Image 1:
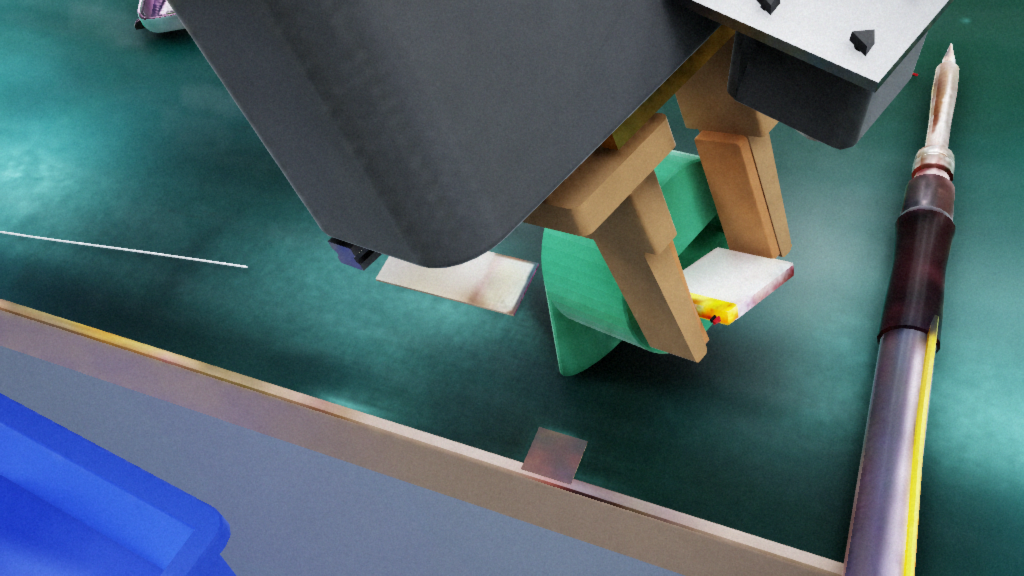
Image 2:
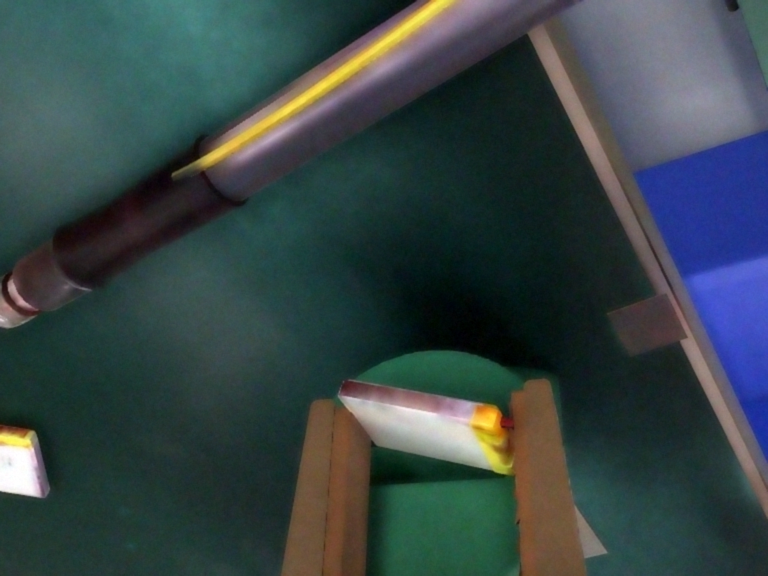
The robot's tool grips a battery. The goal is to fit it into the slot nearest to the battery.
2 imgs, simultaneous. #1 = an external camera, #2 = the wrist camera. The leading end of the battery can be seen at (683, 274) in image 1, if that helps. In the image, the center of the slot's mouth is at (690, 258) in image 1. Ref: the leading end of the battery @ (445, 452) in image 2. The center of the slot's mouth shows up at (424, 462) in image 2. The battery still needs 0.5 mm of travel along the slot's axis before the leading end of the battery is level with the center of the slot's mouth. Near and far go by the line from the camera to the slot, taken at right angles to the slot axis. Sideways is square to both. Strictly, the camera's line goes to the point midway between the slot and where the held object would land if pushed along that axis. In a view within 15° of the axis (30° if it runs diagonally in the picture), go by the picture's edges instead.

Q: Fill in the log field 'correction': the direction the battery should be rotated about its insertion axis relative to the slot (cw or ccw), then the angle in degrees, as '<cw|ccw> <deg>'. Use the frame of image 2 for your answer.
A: ccw 17.2

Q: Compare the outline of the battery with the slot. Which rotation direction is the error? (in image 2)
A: Clockwise

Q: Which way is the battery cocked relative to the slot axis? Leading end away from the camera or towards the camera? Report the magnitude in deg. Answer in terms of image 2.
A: towards, 0.6 degrees

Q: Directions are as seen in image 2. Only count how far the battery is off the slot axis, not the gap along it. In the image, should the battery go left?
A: Yes

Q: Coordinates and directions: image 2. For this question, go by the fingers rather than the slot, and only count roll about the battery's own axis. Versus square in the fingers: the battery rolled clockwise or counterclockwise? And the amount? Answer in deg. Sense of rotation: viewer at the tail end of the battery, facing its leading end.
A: clockwise, 16.5 degrees
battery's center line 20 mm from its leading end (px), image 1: (755, 296)
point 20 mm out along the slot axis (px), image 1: (761, 280)
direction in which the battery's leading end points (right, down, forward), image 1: [-0.70, -0.26, 0.67]
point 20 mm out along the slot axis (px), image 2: (398, 410)
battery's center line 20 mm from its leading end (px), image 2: (420, 398)
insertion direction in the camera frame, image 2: [0.25, 0.59, 0.77]
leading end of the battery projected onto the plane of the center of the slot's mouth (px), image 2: (446, 453)
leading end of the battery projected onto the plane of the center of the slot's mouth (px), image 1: (681, 273)

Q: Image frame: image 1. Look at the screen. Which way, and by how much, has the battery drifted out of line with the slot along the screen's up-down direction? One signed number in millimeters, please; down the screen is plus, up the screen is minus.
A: +4.1 mm

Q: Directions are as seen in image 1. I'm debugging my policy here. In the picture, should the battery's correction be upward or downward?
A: Upward
